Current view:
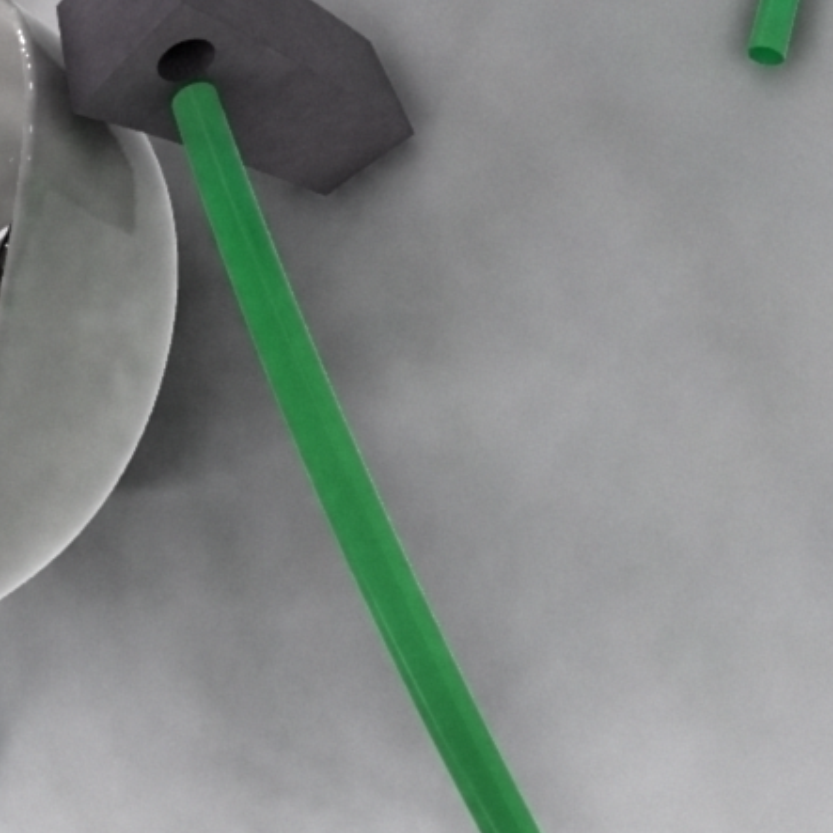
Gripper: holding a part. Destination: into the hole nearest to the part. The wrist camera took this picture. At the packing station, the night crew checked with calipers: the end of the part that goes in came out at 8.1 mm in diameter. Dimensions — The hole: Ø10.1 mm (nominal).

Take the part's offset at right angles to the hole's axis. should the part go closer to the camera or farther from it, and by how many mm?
closer to the camera, 8.6 mm
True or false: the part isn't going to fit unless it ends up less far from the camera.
True
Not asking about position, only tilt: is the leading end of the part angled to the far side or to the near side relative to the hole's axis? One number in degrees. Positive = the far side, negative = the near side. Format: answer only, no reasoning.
2
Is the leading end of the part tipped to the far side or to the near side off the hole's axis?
far side
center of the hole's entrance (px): (186, 60)
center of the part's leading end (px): (194, 98)
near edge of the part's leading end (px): (189, 84)
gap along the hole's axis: 2.1 mm
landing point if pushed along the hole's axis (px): (191, 91)
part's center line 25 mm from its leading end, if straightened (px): (226, 195)
